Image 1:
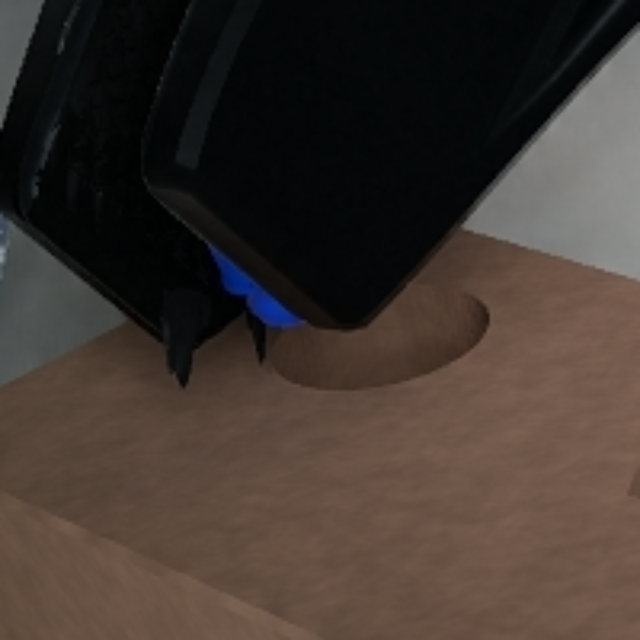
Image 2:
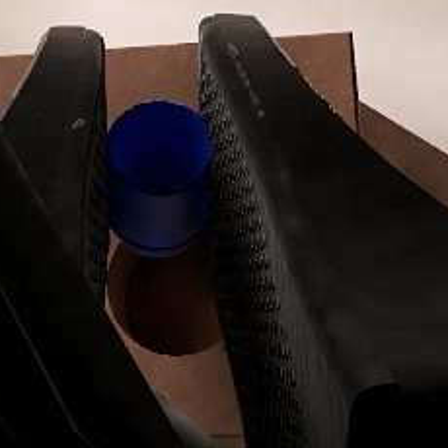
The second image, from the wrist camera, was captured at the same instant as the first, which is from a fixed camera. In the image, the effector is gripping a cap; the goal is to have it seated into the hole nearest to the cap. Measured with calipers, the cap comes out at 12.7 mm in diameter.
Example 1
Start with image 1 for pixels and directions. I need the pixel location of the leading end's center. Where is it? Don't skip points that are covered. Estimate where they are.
(323, 293)
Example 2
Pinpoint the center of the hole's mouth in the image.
(380, 336)
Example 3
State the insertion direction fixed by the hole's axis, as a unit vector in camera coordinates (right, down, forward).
[0.12, 0.93, 0.35]
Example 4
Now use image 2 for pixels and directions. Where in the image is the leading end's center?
(157, 218)
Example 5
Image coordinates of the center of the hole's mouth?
(178, 279)
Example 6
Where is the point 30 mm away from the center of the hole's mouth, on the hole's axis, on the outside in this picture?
(123, 198)
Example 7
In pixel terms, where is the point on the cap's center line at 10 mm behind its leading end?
(159, 175)
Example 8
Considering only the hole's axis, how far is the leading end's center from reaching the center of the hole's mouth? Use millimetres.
7 mm
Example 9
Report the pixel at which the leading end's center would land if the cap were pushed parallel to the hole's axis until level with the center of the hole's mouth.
(168, 234)
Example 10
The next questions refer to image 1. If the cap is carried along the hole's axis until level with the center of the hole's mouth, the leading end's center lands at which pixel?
(338, 369)
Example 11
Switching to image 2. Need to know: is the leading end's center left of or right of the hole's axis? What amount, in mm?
1 mm left
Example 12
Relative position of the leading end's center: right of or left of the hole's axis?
Left
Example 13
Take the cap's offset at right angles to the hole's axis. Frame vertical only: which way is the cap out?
Toward the top
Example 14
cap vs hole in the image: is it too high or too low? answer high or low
high
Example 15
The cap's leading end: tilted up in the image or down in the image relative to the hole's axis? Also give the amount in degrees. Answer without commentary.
9° down
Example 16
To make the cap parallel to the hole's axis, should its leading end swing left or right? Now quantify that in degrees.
12° right
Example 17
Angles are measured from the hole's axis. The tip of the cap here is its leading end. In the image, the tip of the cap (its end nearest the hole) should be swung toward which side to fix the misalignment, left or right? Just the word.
right
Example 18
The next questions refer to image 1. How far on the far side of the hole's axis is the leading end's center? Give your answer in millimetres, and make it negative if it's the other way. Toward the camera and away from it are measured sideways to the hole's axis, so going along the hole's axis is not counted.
-4
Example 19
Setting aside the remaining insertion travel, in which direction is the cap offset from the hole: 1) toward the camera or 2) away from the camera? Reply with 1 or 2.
1
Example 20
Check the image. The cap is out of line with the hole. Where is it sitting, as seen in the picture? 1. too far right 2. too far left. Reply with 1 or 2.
2
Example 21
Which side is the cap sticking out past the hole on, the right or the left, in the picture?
left
